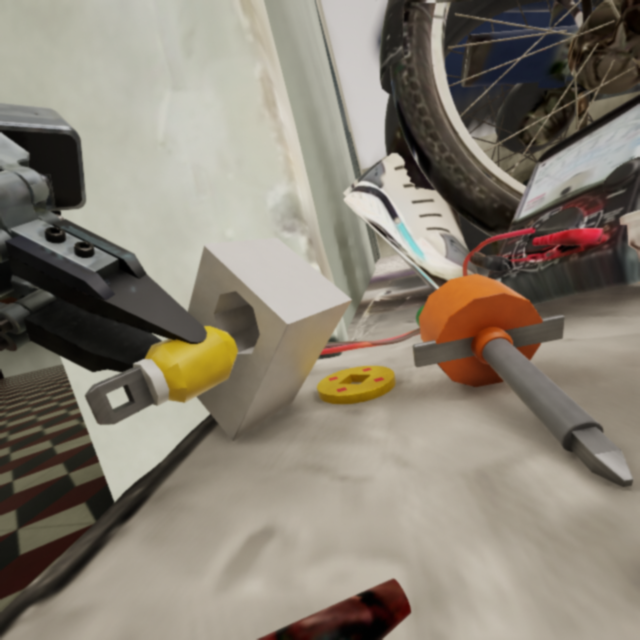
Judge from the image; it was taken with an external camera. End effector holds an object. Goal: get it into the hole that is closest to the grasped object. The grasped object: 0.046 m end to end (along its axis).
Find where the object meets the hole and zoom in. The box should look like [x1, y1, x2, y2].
[60, 220, 330, 490]
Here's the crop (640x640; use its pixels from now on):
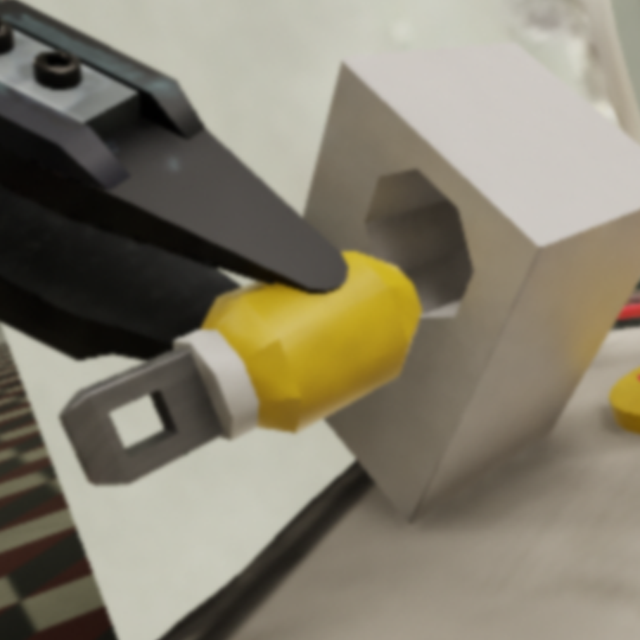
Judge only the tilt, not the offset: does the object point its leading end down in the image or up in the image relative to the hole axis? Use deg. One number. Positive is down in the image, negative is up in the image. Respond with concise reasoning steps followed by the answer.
Leading end at (400, 296)
30 mm back along its center line: (213, 385)
If it were straight, that would be at (214, 366)
The difference has a component of 17.7 px down in the image
At about 7.71 px/mm, that's 17.7 / 7.71 = 2.3 mm
Its tail end leans asin(2.3 / 30) = 4° that way, so its leading end points up in the image
Answer: -4
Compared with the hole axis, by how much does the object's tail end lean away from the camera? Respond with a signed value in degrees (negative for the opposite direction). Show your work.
Leading end at (400, 296)
30 mm back along its center line: (213, 385)
If it were straight, that would be at (214, 366)
The difference has a component of 8.6 px farther from the camera
At about 3.35 px/mm, that's 8.6 / 3.35 = 2.6 mm
Its tail end leans asin(2.6 / 30) = 5° that way, so its leading end points closer to the camera
Answer: 5
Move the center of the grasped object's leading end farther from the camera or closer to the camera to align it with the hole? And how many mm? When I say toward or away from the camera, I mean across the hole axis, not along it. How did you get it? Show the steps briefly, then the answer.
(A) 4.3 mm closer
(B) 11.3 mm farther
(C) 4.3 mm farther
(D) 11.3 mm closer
Leading end at (400, 296), hole at (416, 245)
Gap along the axis ≈ 9.4 mm
Pushed straight in, it lands at (445, 279)
Its miss has a component of 16.0 px closer to the camera
Scale that way ≈ 3.73 px/mm
Offset = 16.0 / 3.73 = 4.3 mm
Answer: C
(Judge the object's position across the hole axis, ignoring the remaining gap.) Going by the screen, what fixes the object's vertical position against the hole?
Bring it higher
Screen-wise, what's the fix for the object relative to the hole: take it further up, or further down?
Take it further up on the screen.
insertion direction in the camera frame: [0.59, -0.24, 0.77]
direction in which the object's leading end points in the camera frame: [0.62, -0.33, 0.71]
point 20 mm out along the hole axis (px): (312, 279)
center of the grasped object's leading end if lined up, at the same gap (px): (370, 260)
